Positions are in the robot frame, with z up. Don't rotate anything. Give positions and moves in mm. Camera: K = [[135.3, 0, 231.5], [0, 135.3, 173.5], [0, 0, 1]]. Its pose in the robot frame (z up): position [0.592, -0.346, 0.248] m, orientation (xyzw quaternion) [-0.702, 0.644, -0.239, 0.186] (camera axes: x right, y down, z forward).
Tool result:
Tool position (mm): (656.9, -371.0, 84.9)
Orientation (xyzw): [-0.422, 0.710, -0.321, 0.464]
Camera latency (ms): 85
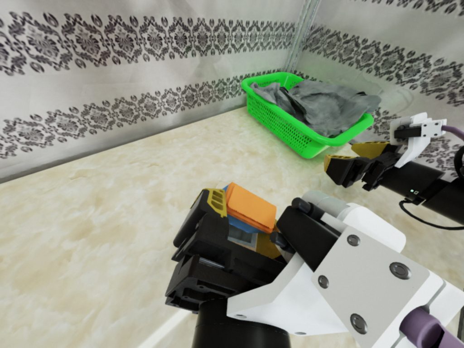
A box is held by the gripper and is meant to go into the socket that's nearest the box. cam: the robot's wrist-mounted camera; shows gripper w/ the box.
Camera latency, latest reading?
85 ms
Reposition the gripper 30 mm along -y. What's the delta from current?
(0.0, -30.0, 0.0)
